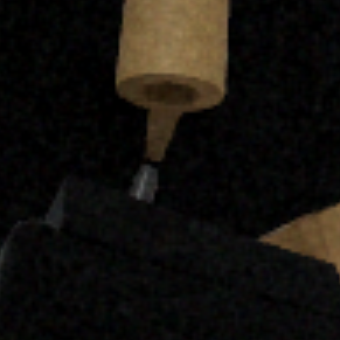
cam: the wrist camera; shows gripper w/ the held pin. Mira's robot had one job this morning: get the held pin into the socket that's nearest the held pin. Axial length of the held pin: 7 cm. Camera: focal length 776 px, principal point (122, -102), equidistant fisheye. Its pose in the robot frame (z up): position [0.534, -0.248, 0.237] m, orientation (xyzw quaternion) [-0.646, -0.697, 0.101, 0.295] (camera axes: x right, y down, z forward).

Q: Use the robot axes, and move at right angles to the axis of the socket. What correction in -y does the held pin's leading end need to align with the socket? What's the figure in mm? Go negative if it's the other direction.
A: -1.4

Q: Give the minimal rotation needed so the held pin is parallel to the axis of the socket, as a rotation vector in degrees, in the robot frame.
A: [0, -1, 12]

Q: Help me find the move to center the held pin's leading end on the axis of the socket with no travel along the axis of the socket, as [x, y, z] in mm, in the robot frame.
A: [0.2, 1.4, 6.6]

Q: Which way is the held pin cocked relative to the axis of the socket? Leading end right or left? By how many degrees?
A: 12 degrees right

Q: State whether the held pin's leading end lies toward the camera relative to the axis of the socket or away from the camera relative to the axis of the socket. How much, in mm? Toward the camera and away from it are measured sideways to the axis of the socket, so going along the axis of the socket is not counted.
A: Can't tell exactly from this view: probably between 4.0 mm away and 15.0 mm away. A closer look or another angle would help.
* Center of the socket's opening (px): (169, 93)
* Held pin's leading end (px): (149, 167)
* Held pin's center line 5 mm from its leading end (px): (143, 186)
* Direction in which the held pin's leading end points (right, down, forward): [0.30, -0.76, 0.57]
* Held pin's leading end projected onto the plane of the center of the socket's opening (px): (155, 100)
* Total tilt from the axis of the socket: 12 degrees
